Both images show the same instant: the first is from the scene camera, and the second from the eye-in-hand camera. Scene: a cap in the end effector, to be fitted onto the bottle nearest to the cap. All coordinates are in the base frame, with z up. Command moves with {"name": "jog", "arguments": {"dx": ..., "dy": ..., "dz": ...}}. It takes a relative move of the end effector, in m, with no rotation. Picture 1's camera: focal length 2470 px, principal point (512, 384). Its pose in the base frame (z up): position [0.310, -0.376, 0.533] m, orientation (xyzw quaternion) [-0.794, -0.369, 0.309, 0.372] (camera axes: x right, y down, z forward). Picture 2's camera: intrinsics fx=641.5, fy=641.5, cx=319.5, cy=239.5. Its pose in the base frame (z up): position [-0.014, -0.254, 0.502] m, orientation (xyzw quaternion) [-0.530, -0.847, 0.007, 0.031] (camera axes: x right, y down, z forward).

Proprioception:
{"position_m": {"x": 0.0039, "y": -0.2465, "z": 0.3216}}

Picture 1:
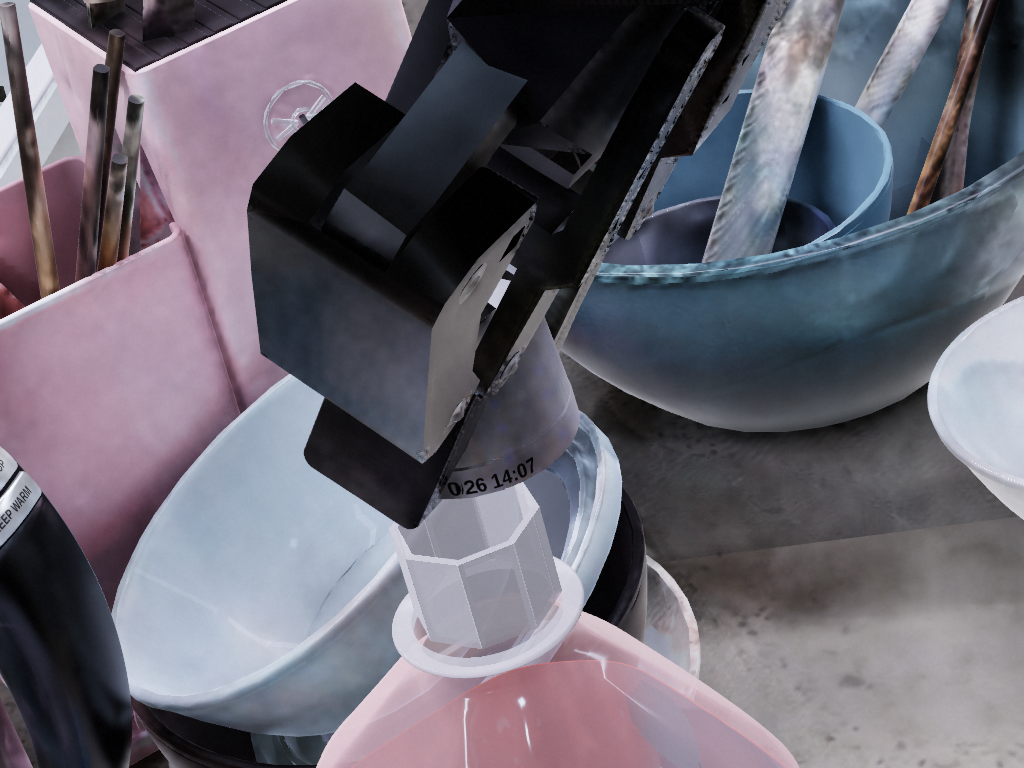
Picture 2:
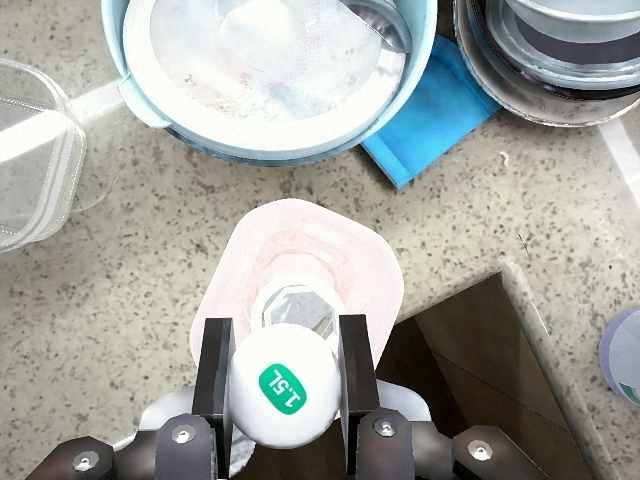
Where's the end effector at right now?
{"x": 0.0039, "y": -0.2465, "z": 0.3216}
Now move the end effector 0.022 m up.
{"name": "jog", "arguments": {"dx": 0.0000, "dy": 0.0000, "dz": 0.0220}}
